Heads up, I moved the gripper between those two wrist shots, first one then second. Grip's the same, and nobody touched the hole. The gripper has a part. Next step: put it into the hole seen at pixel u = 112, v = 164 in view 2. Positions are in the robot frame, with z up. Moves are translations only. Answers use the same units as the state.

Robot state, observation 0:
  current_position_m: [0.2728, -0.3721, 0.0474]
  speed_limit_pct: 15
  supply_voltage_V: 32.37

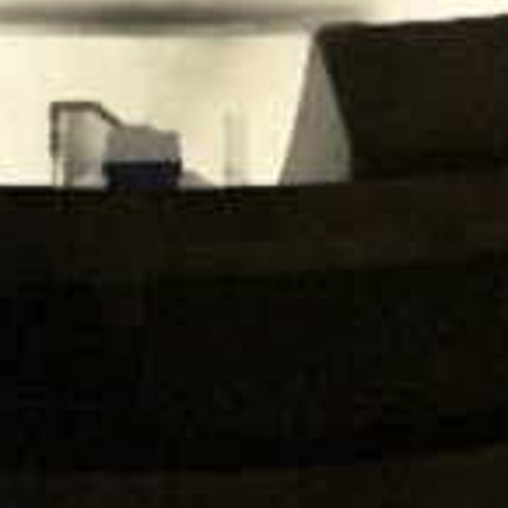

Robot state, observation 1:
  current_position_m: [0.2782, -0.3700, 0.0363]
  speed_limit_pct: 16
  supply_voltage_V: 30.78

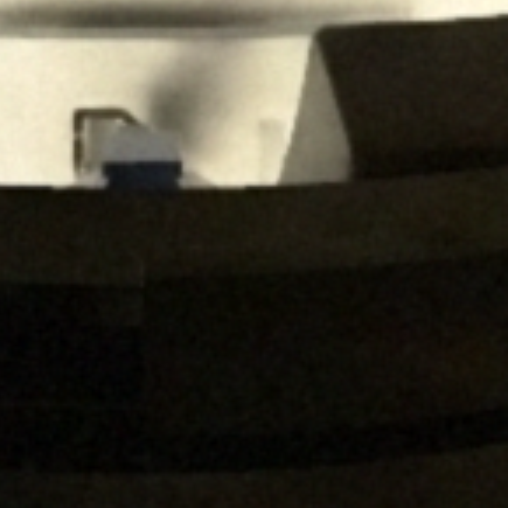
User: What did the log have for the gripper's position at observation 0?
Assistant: [0.2728, -0.3721, 0.0474]

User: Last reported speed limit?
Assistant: 16%

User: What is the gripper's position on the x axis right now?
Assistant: 0.2782
